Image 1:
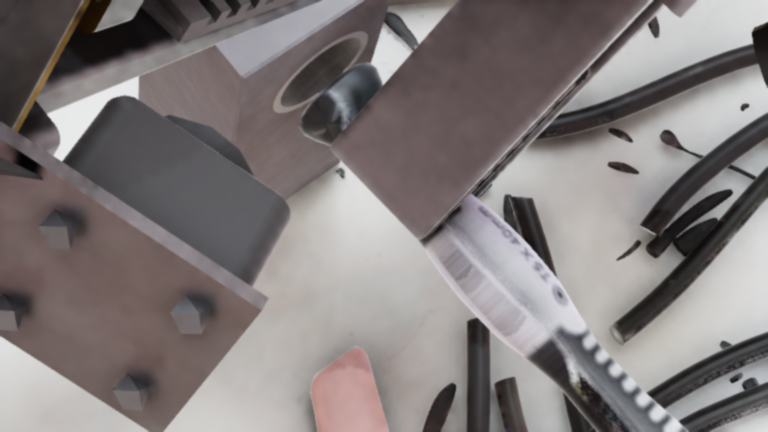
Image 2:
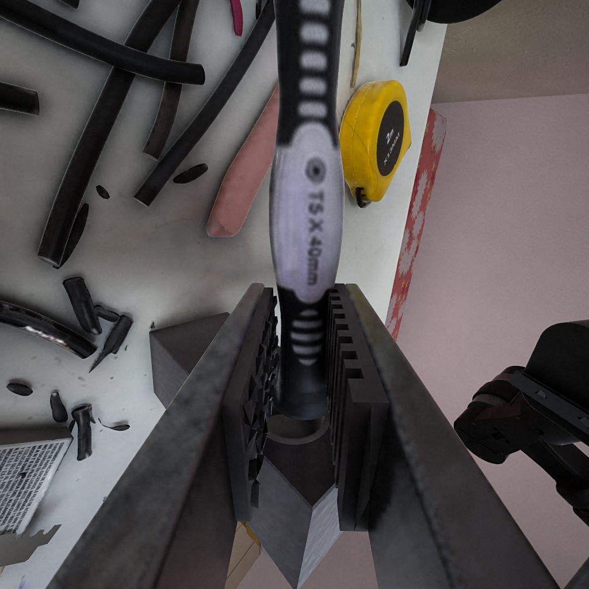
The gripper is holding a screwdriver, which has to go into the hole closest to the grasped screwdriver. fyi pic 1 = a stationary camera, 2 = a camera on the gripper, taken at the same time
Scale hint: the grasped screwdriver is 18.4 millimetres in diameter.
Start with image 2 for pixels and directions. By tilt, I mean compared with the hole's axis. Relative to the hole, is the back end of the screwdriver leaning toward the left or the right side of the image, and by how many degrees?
Toward the left side, 6 degrees
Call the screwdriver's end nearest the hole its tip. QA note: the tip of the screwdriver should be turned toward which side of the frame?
Left
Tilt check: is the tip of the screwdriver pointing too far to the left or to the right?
right
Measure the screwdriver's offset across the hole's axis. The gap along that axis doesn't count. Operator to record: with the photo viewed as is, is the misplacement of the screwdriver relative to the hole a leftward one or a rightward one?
Rightward
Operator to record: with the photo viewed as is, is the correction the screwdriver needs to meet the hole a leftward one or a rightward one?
Leftward
